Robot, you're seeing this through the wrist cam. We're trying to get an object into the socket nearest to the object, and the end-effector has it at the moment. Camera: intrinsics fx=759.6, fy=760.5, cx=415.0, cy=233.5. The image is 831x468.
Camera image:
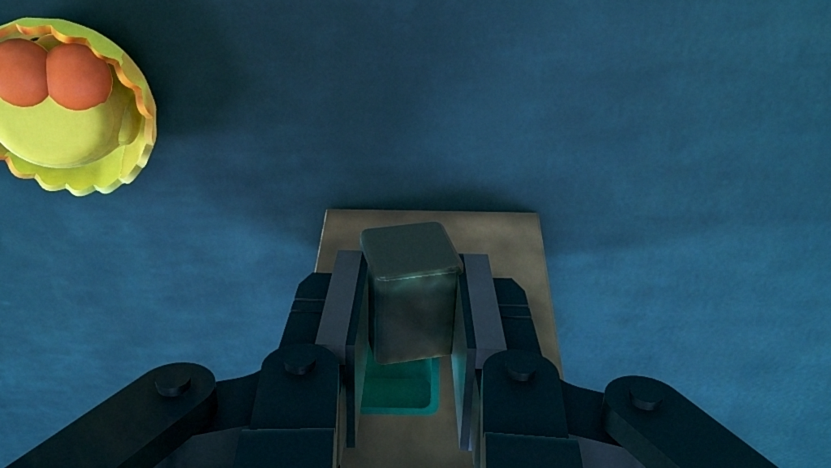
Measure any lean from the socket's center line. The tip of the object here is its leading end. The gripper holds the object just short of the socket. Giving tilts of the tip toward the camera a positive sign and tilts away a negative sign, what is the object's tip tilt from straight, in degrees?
+7.2°
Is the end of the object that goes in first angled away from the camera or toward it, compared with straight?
toward
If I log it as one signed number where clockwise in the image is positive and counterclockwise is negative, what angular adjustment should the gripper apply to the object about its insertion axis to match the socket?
15.4°
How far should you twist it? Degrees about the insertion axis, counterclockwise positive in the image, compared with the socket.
-15.4
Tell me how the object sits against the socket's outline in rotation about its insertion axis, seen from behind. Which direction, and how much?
Counterclockwise, 15.4 degrees
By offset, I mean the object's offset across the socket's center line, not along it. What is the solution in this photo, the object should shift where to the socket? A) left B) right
A
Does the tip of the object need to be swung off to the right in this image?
Yes.
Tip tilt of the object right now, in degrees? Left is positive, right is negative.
+1.8°
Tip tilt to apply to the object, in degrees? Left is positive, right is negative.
-1.8°
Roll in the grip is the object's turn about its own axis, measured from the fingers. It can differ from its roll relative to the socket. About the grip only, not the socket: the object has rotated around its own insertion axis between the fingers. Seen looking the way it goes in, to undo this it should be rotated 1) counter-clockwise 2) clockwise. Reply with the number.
2
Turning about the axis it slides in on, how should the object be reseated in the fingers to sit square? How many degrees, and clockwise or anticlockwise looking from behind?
14.5 degrees clockwise
